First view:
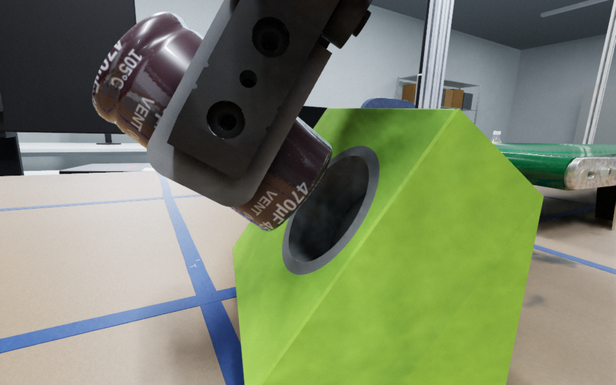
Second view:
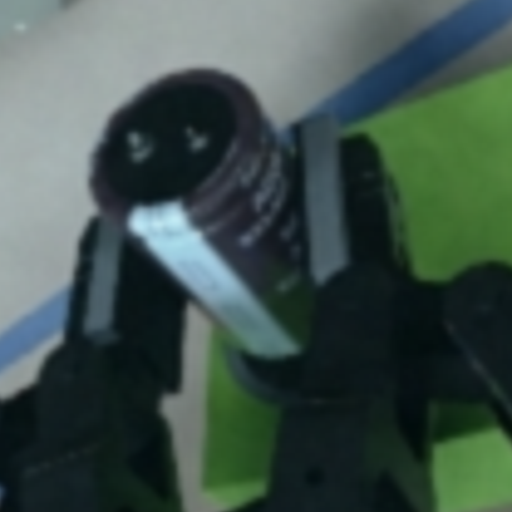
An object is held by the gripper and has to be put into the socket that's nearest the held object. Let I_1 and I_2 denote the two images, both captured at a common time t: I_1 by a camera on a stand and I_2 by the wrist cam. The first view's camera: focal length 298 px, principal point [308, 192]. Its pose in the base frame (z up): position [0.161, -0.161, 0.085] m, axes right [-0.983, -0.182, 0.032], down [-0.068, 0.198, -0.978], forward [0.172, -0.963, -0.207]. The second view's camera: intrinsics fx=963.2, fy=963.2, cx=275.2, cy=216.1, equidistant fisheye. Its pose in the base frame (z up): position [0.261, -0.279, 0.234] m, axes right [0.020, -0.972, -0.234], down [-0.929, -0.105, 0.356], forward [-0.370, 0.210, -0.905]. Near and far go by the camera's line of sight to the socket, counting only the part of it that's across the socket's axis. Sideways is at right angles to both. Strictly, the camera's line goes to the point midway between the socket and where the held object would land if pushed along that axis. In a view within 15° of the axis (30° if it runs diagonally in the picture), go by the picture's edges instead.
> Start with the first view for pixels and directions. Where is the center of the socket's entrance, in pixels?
[324, 206]
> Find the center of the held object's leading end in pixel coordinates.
[298, 189]
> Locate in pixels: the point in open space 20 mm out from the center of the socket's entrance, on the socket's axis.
[269, 170]
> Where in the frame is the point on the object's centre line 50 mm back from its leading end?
[140, 66]
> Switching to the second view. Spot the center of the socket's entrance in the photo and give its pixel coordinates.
[311, 309]
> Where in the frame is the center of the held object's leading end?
[285, 287]
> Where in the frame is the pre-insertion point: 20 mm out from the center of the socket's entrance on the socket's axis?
[260, 261]
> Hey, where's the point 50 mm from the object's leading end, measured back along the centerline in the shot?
[169, 143]
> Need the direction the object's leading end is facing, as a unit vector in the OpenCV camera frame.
[0.37, 0.51, 0.78]
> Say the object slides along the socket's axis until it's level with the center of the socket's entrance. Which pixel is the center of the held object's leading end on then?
[310, 310]
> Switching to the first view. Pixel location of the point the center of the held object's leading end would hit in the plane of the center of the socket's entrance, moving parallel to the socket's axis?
[325, 206]
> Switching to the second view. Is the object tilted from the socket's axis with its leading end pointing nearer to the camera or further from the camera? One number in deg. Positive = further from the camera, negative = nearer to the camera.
8
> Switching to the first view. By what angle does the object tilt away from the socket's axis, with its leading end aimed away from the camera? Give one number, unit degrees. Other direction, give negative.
-8
